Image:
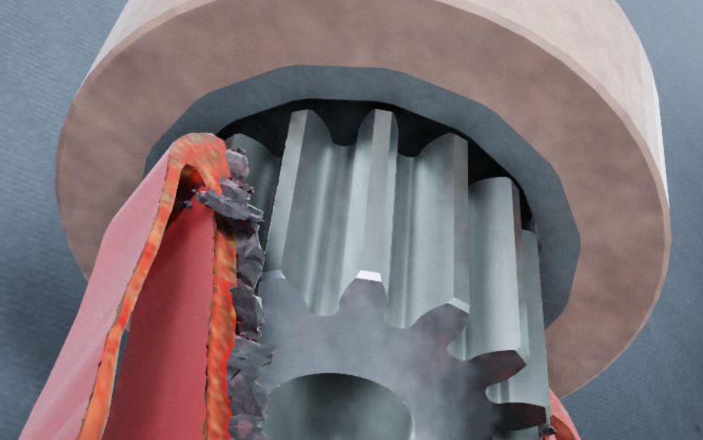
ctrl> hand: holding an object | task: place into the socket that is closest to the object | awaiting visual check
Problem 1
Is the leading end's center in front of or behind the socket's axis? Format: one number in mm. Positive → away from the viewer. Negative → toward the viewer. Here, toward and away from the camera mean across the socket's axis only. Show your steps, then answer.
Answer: Leading end at [353, 252], socket at [354, 247]
Gap along the axis ≈ 4.2 mm
Pushed straight in, it lands at [358, 227]
Its miss has a component of 19.9 px toward the viewer
Scale that way ≈ 5.97 px/mm
Offset = 19.9 / 5.97 = 3.3 mm
Answer: -3.3

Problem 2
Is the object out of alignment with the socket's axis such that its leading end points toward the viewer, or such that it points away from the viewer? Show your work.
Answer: If it were straight, the object would be seen about 45° from end-on
It's seen about 43° from end-on
Its tail end leans 45 - 43 = 2° toward the viewer, so its leading end points away from the viewer
Answer: Away

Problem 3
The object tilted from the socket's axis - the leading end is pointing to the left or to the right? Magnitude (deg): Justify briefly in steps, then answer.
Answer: Leading end at [353, 252]
20 mm back along its center line: [339, 385]
If it were straight, that would be at [325, 387]
The difference has a component of 13.6 px to the right
At about 9.7 px/mm, that's 13.6 / 9.7 = 1.4 mm
Its tail end leans asin(1.4 / 20) = 4° that way, so its leading end points to the left
Answer: 4° left
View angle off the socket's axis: 45°
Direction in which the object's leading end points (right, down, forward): [0.05, -0.62, 0.78]
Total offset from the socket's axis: 3.3 mm
